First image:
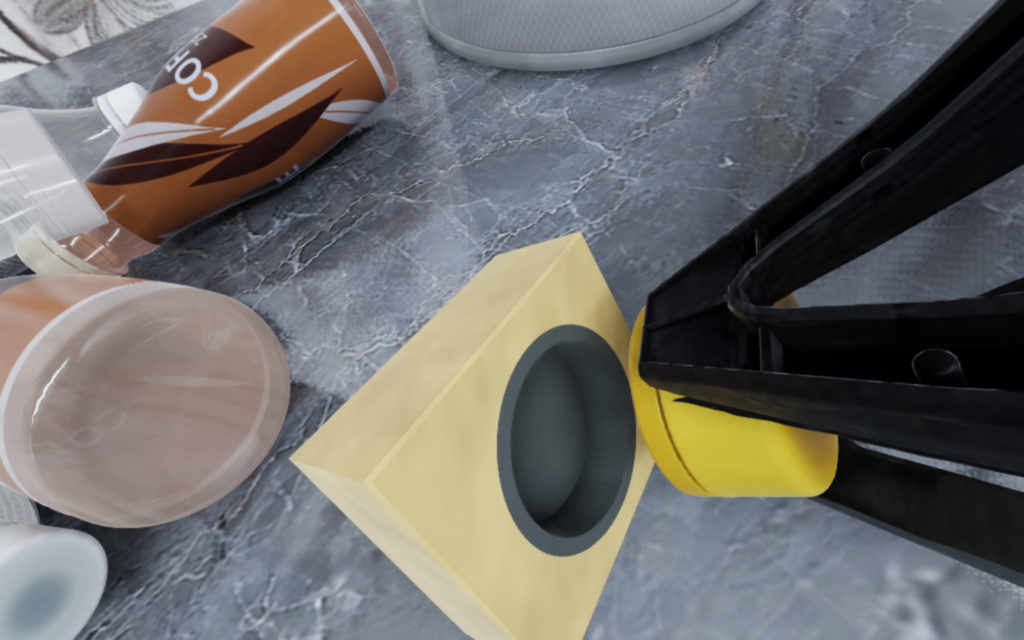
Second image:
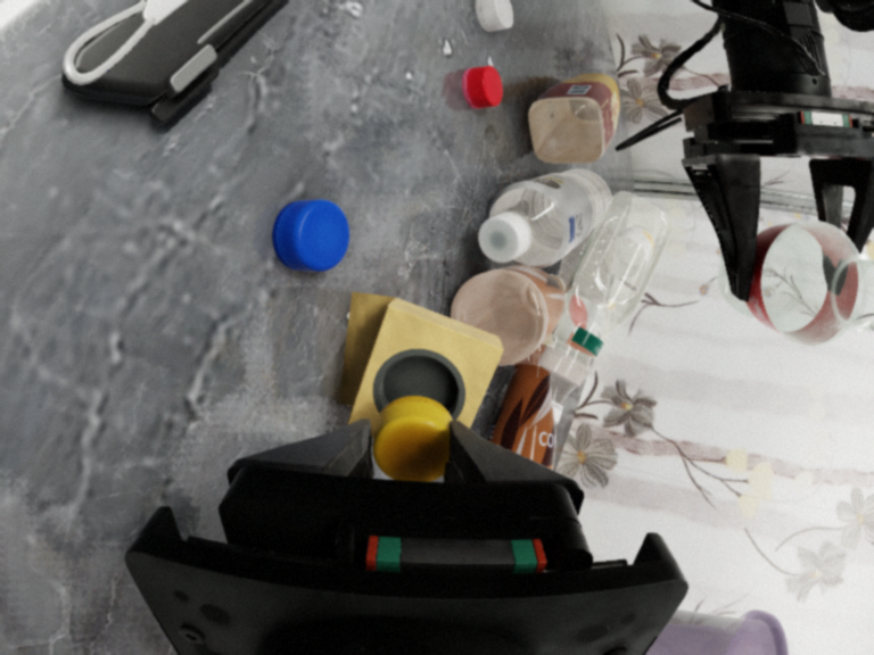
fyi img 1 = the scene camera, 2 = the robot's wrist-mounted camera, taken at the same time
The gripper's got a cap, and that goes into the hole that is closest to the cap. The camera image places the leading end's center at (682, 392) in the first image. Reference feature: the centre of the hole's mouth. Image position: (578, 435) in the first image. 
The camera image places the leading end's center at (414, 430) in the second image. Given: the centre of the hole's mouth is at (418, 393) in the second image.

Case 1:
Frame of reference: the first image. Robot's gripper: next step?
Swing the cap's tail end 8° toward the bottom of the picture, pivoting on its leading end. Move the cap 7.9 mm toward the bottom of the picture and 3.2 mm nearer to the camera. Then push it straight in.
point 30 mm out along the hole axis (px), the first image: (766, 454)
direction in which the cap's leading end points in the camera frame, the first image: [-0.69, 0.24, 0.69]
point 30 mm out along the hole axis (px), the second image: (411, 422)
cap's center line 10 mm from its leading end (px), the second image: (414, 444)
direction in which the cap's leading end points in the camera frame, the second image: [-0.03, -0.32, 0.95]
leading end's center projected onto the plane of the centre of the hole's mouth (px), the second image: (418, 412)
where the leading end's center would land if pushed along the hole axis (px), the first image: (590, 390)
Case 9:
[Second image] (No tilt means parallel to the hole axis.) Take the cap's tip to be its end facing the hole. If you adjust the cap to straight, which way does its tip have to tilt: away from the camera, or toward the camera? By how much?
Away from the camera, 6 degrees
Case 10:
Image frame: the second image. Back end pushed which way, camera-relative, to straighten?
Toward the camera.
